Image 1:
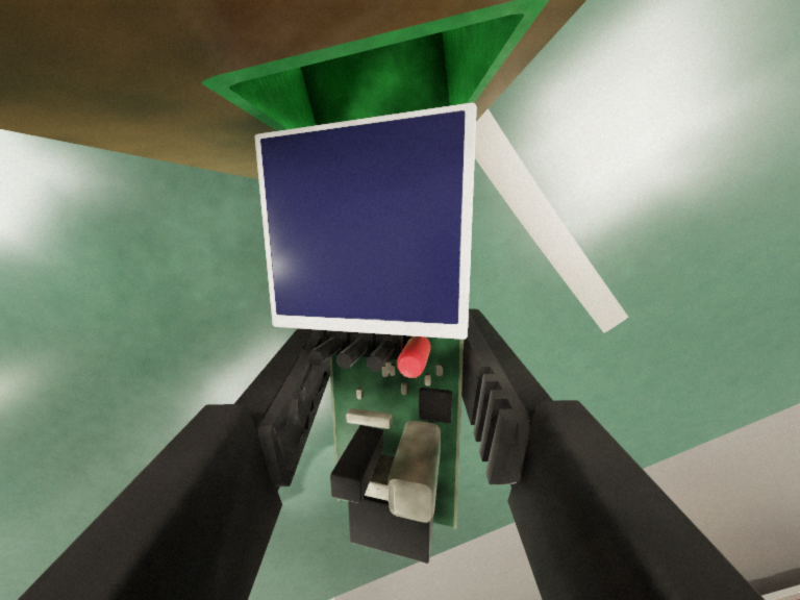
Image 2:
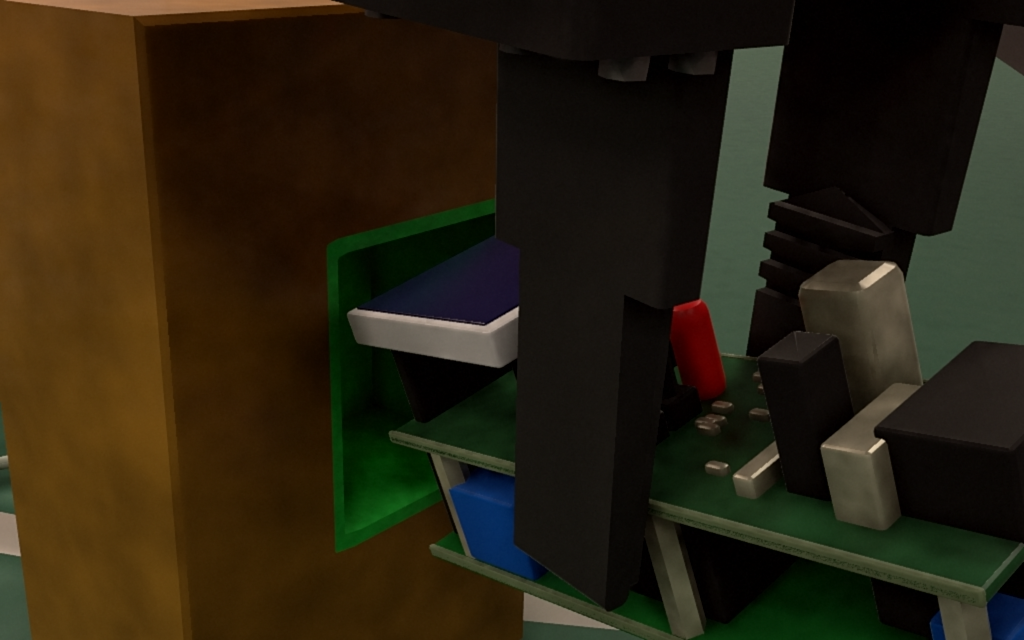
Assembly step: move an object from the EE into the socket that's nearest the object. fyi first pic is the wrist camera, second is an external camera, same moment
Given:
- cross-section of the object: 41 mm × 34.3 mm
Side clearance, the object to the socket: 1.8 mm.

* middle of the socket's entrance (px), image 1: [381, 113]
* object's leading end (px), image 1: [390, 167]
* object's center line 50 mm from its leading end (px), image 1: [392, 378]
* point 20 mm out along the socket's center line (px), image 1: [400, 214]
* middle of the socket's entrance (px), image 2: [430, 367]
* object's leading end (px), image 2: [476, 384]
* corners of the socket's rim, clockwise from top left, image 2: [337, 255], [509, 208], [503, 455], [345, 537]
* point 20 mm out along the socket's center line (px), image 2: [529, 400]
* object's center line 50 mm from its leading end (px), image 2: [734, 435]
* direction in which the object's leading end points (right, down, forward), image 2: [-0.64, -0.08, 0.76]
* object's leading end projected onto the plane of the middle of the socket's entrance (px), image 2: [428, 368]
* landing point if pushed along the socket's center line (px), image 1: [380, 114]
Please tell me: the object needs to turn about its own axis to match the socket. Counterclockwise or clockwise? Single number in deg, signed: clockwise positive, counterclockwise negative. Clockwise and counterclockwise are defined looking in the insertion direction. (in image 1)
13
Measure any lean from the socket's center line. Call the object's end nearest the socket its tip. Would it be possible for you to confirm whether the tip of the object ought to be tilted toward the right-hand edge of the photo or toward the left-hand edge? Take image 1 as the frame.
It ought to be tilted toward the left-hand edge.
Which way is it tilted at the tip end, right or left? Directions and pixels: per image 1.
right
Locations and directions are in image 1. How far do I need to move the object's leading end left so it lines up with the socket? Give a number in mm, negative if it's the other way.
-0.4
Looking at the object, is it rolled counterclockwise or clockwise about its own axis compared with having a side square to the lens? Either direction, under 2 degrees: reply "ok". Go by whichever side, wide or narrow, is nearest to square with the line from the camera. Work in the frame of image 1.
counterclockwise
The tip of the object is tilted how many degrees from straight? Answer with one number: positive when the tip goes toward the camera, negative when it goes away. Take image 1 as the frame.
-11°
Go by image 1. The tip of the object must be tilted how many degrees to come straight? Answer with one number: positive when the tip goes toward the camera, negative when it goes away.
+11°
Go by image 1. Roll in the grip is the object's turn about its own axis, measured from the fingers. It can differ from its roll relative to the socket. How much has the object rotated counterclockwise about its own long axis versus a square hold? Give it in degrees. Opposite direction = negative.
14
